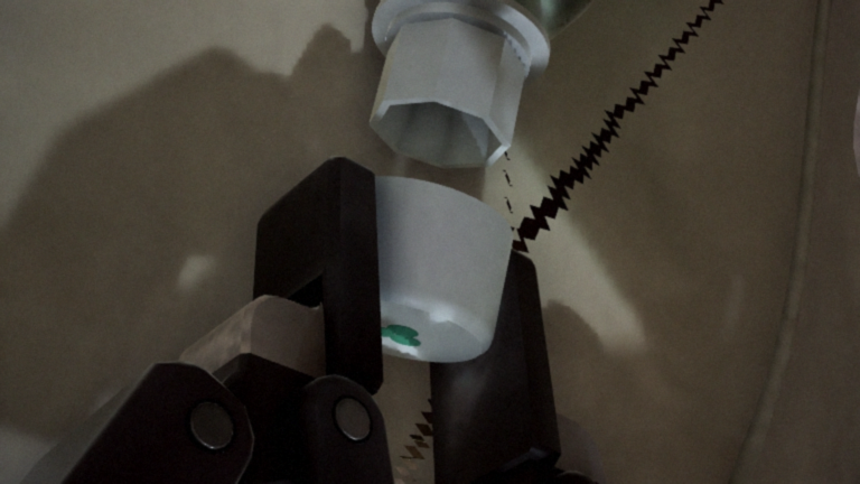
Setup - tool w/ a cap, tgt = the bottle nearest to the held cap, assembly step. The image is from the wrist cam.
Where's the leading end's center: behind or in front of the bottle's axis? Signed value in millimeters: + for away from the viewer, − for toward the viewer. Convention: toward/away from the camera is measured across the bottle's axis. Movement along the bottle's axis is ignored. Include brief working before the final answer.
Leading end at (421, 221), bottle at (438, 135)
Gap along the axis ≈ 17.4 mm
Pushed straight on, it lands at (443, 129)
Its miss has a component of 7.1 px toward the viewer
Scale that way ≈ 2.85 px/mm
Offset = 7.1 / 2.85 = 2.5 mm
=> -2.5
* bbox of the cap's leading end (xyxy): [331, 176, 512, 260]
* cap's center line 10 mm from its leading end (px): (407, 278)
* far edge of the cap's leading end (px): (413, 254)
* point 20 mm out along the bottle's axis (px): (413, 241)
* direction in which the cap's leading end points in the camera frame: [0.21, -0.90, 0.38]
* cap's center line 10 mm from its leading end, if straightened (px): (408, 278)
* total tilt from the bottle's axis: 1°
